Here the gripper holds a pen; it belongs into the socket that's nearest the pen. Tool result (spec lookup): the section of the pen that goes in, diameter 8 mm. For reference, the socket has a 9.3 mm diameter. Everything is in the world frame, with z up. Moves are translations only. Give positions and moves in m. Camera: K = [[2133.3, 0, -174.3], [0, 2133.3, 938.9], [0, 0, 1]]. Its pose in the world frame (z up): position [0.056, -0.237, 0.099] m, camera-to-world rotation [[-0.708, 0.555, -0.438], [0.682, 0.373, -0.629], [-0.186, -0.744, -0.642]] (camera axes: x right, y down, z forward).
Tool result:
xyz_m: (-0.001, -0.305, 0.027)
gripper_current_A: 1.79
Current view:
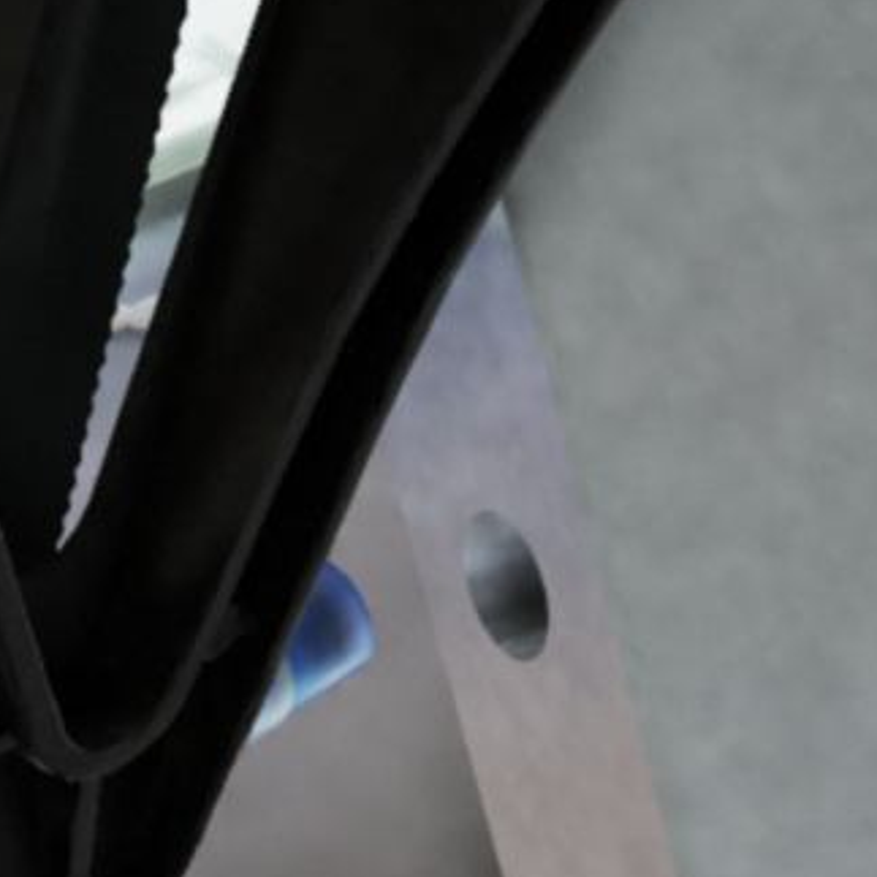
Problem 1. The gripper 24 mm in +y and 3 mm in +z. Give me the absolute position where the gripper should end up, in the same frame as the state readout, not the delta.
(-0.001, -0.281, 0.030)
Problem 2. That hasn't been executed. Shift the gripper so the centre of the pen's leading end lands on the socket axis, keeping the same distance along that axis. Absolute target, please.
(-0.001, -0.305, 0.024)
